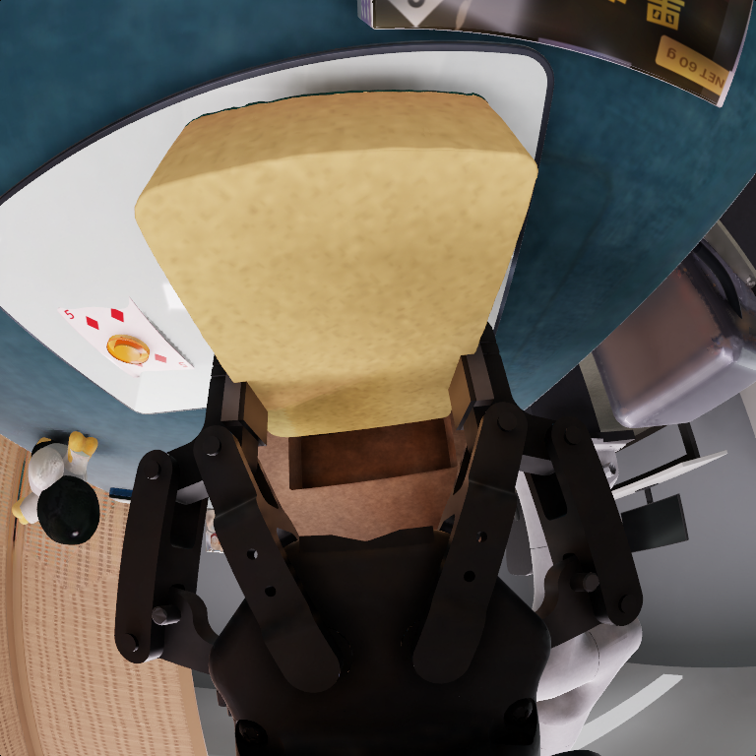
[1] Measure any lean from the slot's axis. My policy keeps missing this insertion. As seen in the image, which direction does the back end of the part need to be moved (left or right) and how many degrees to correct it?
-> Left, 5 degrees
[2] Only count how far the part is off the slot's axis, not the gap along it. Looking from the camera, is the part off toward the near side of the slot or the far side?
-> Far side
